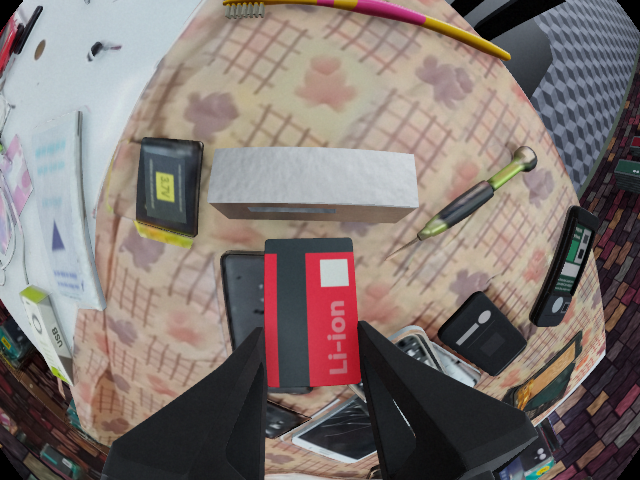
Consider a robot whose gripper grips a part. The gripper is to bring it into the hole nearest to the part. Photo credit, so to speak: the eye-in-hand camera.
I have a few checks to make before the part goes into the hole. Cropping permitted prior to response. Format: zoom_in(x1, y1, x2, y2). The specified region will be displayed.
zoom_in(190, 170, 440, 420)
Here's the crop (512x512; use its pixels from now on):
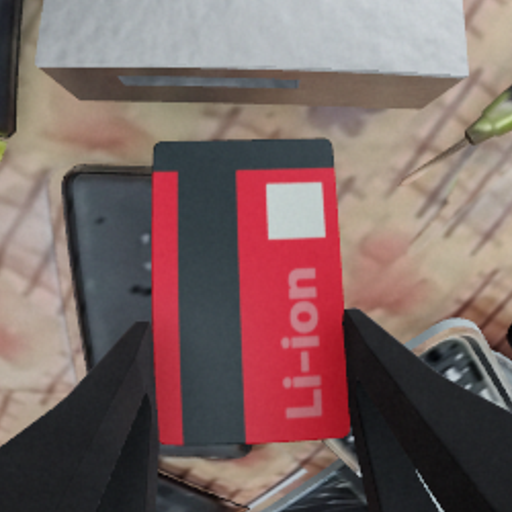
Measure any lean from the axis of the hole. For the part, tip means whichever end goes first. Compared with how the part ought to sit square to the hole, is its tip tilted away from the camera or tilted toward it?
Away from the camera
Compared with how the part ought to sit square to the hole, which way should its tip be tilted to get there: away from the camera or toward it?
Toward it
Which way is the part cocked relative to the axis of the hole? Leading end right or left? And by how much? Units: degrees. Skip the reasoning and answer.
3° left
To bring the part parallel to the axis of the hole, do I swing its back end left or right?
Left
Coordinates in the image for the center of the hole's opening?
[208, 81]
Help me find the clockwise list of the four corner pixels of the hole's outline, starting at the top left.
[116, 75], [300, 79], [297, 88], [124, 85]
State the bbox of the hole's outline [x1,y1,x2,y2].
[116, 75, 300, 88]
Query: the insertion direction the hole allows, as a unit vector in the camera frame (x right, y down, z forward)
[0.02, -0.99, 0.16]
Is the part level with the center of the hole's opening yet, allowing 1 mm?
No
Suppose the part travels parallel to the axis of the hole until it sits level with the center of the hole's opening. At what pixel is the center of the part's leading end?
[244, 83]
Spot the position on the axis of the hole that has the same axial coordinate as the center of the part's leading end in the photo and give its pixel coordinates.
[206, 142]
